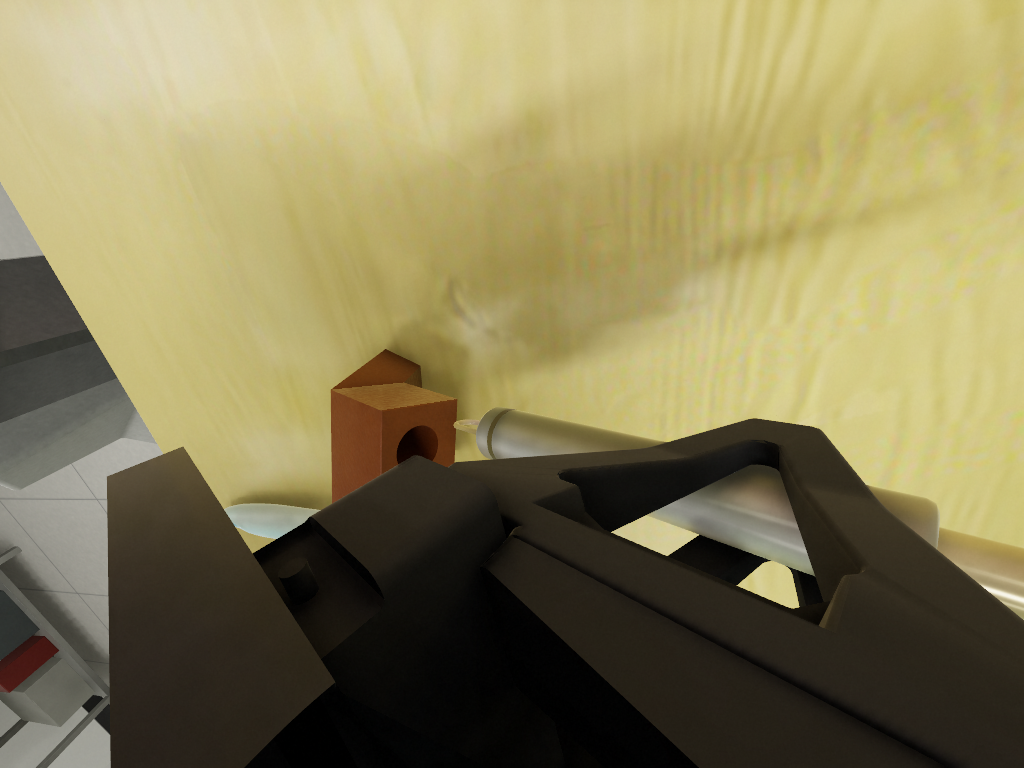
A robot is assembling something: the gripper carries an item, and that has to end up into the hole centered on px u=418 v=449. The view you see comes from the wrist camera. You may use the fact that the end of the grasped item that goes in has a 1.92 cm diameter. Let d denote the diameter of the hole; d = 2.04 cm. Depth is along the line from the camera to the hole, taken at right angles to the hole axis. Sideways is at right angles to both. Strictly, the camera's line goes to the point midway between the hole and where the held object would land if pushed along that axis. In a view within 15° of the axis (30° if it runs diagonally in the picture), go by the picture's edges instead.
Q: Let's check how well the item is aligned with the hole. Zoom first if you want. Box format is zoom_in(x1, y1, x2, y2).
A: zoom_in(310, 290, 590, 570)
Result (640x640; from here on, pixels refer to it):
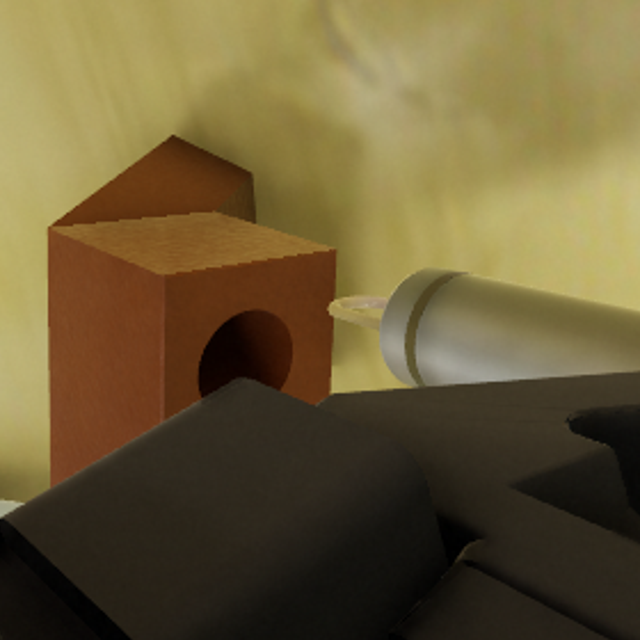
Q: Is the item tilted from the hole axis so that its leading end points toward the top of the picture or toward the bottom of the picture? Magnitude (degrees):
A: Down, 2°
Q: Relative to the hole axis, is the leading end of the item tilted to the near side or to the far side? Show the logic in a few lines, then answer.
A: Leading end at (342, 302)
50 mm back along its center line: (567, 366)
If it were straight, that would be at (578, 388)
The difference has a component of 16.8 px to the near side
At about 3.91 px/mm, that's 16.8 / 3.91 = 4.3 mm
Its tail end leans asin(4.3 / 50) = 5° that way, so its leading end points to the far side
Final answer: Far side
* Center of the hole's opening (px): (247, 364)
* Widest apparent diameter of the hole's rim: 116 px
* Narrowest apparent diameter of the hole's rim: 87 px
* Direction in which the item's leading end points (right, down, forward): [-0.70, -0.11, 0.71]
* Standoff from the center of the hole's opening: 15.5 mm
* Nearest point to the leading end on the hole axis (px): (300, 389)
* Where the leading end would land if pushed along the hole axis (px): (287, 282)
